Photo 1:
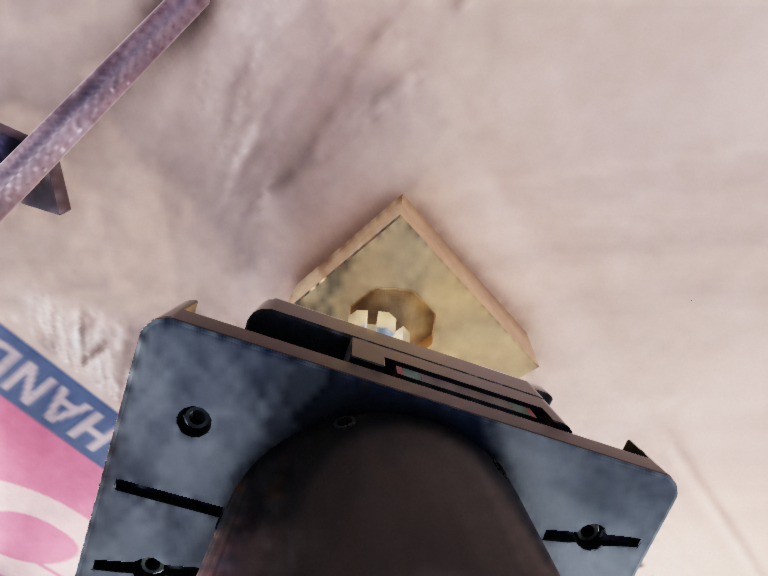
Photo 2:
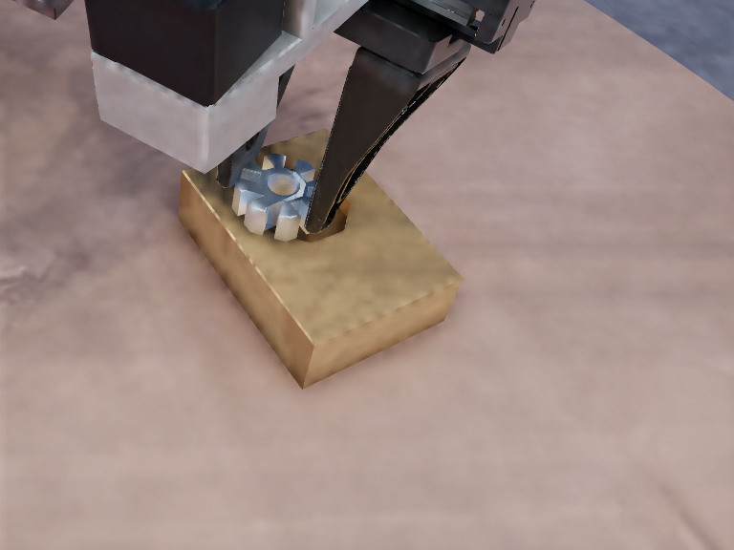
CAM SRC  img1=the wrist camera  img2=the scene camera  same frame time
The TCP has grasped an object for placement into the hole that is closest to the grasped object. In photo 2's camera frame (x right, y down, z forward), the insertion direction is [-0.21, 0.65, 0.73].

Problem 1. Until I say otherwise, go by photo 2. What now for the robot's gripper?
Move the object 8.0 mm right and 6.5 mm to the far side. Then guide it straight in.
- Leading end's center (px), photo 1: [371, 341]
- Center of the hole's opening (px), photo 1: [391, 326]
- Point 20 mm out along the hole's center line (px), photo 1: [387, 356]
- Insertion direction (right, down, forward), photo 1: [0.07, -0.47, 0.88]
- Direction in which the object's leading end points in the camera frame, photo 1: [0.07, -0.48, 0.88]
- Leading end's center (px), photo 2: [277, 208]
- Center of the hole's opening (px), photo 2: [301, 204]
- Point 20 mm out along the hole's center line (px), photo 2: [309, 163]
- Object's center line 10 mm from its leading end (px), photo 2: [281, 188]
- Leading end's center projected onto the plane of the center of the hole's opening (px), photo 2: [277, 212]
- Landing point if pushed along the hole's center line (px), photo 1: [372, 339]
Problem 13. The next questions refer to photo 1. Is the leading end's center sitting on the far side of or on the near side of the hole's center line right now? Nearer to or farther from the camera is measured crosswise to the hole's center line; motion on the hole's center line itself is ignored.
Far side
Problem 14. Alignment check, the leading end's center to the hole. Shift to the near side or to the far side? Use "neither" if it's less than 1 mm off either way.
Near side
